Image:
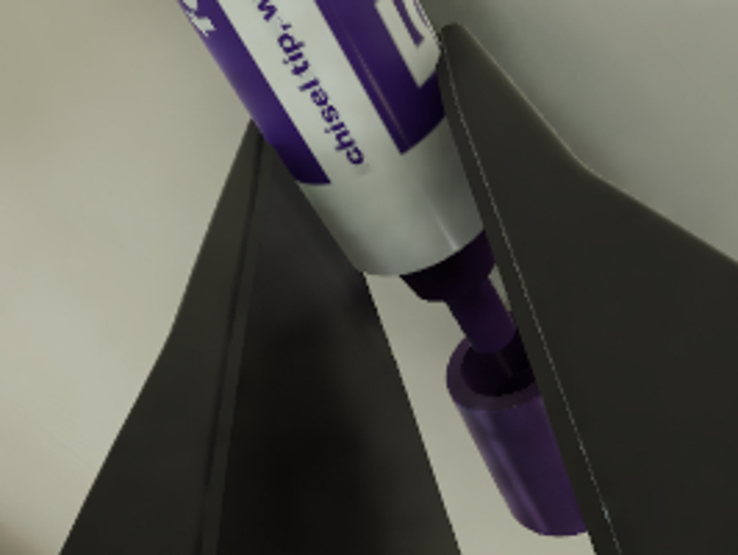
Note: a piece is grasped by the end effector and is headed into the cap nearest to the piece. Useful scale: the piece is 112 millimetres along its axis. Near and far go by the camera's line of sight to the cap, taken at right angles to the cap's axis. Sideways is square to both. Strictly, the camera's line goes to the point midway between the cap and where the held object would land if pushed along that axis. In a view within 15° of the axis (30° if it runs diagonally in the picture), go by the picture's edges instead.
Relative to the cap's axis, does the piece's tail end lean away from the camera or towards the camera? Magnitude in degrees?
Towards, 1°
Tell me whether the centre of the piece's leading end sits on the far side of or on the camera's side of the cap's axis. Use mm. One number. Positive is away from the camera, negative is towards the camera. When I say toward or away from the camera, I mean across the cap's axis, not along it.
-3.3
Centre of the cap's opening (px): x=508, y=356
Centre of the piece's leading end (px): x=500, y=347
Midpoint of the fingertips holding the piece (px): x=389, y=119
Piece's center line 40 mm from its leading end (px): x=315, y=27
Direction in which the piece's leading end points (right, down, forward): [0.35, 0.64, 0.68]
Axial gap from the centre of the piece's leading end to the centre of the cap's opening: 4.6 mm
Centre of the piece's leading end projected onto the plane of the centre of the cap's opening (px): x=515, y=375
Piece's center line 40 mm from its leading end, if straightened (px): x=320, y=19
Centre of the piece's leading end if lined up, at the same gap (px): x=492, y=328
